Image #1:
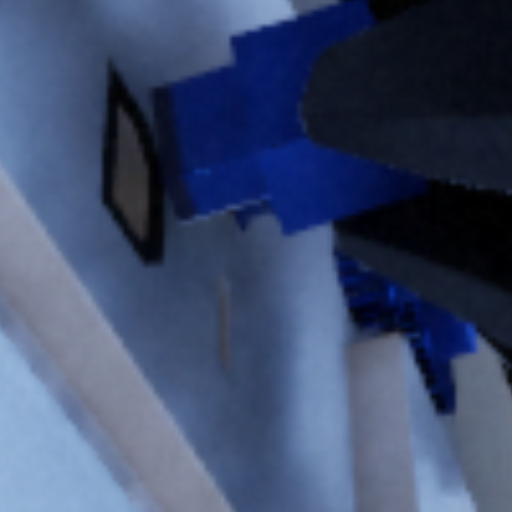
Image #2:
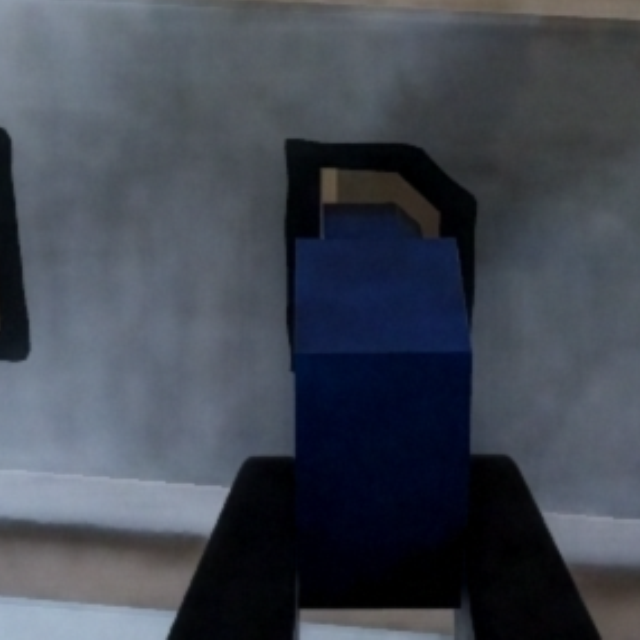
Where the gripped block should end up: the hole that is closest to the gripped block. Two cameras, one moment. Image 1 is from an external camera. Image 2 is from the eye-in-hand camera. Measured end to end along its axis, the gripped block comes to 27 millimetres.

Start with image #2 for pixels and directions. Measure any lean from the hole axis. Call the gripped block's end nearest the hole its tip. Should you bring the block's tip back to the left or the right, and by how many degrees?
The right, 6°
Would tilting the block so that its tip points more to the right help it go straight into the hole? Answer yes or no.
yes
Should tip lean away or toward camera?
toward
